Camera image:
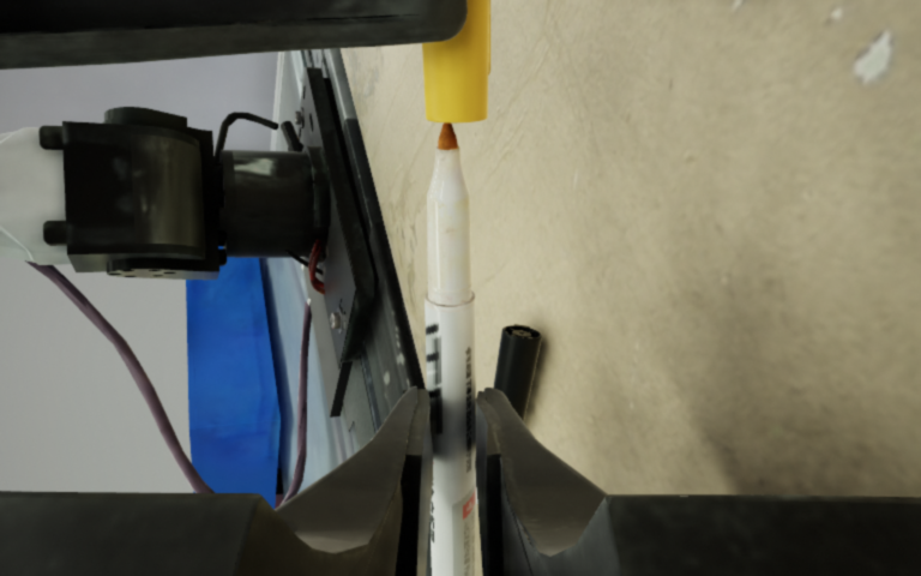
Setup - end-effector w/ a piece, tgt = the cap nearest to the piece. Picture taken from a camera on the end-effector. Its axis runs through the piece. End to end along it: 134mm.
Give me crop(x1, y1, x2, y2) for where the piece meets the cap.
crop(370, 80, 580, 290)
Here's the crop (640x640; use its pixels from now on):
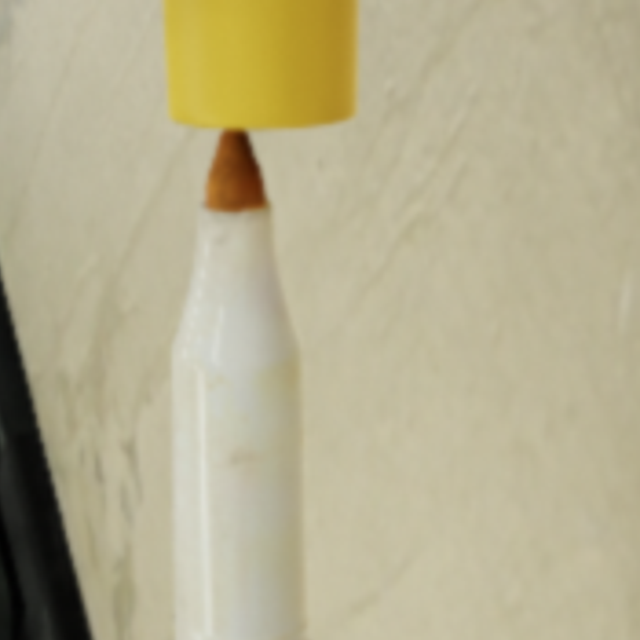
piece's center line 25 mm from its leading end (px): (240, 529)
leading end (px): (234, 125)

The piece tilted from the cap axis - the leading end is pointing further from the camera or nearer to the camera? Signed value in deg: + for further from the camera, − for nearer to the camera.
-4.1

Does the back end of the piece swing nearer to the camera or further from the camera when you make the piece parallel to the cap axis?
nearer
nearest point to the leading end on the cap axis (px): (263, 123)
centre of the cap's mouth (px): (263, 116)

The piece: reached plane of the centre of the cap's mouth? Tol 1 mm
yes
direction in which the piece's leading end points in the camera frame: [-0.01, -0.90, -0.43]
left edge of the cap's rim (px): (181, 117)
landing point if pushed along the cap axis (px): (234, 118)
